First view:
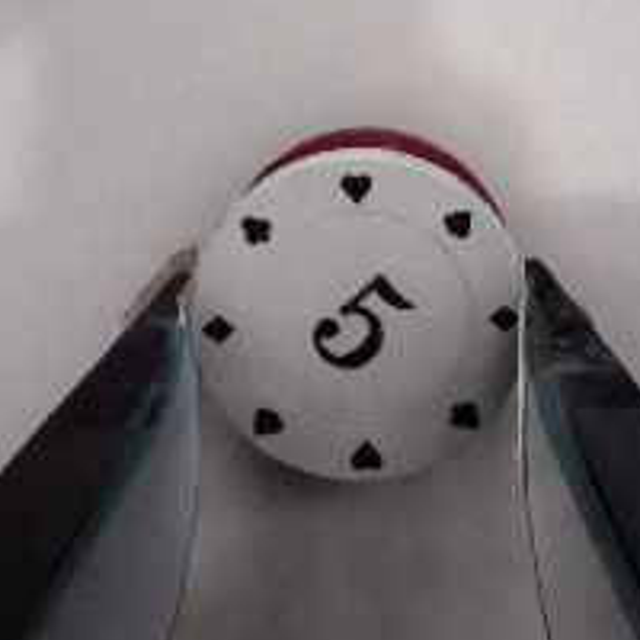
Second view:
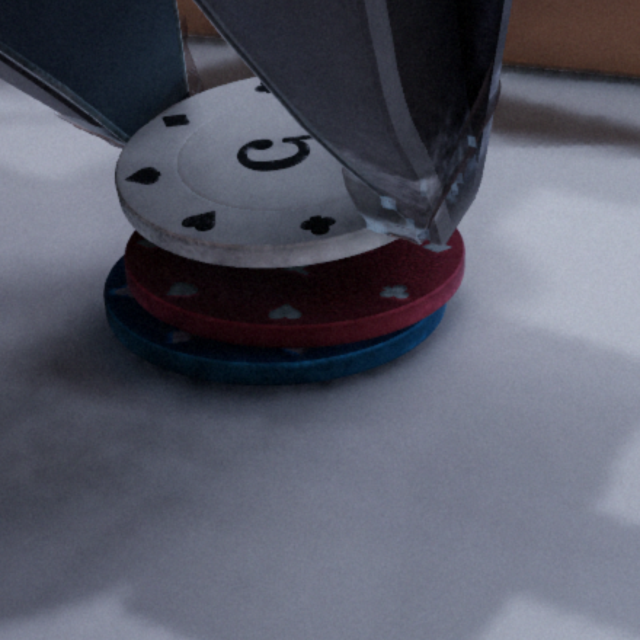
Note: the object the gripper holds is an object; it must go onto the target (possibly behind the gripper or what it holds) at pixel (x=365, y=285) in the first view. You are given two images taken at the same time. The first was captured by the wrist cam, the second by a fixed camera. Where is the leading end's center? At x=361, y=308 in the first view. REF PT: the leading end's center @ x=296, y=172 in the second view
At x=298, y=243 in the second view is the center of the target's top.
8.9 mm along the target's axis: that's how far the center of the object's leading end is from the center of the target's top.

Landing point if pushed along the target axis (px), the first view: x=364, y=282
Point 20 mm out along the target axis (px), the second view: x=291, y=80
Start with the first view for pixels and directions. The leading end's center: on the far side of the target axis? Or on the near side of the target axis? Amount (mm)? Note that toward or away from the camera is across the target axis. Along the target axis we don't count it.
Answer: 0 mm
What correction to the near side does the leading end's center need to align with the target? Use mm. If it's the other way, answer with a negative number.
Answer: 0
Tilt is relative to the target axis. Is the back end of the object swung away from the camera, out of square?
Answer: Yes
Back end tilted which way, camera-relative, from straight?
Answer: Away from the camera.
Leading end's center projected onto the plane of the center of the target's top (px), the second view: x=299, y=241
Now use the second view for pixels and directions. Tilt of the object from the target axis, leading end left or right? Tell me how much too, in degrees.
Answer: 6° right
